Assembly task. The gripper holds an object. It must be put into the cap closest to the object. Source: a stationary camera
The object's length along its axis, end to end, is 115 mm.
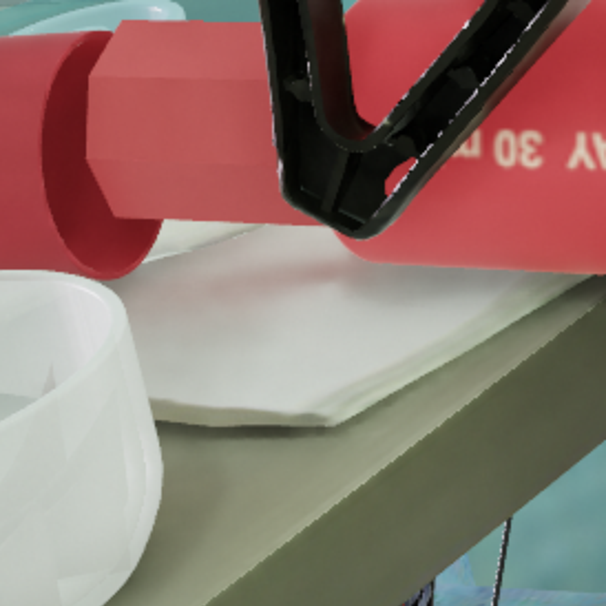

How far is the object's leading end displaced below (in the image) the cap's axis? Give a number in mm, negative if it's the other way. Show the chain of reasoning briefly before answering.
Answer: Leading end at (139, 119), cap at (106, 155)
Gap along the axis ≈ 4.3 mm
Pushed straight in, it lands at (112, 120)
Its miss has a component of 34.5 px up in the image
Scale that way ≈ 7.4 px/mm
Offset = 34.5 / 7.4 = 4.7 mm
Final answer: -4.7
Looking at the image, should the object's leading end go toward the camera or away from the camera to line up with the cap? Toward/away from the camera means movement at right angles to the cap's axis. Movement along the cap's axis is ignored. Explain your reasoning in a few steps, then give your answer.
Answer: Leading end at (139, 119), cap at (106, 155)
Gap along the axis ≈ 4.3 mm
Pushed straight in, it lands at (112, 120)
Its miss has a component of 7.3 px away from the camera
Scale that way ≈ 3.97 px/mm
Offset = 7.3 / 3.97 = 1.8 mm
Final answer: toward
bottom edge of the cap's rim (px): (111, 273)
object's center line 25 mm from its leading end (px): (300, 124)
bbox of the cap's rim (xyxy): [41, 37, 168, 272]
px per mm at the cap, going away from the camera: 4.0
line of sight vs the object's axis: 58 deg
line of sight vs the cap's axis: 58 deg
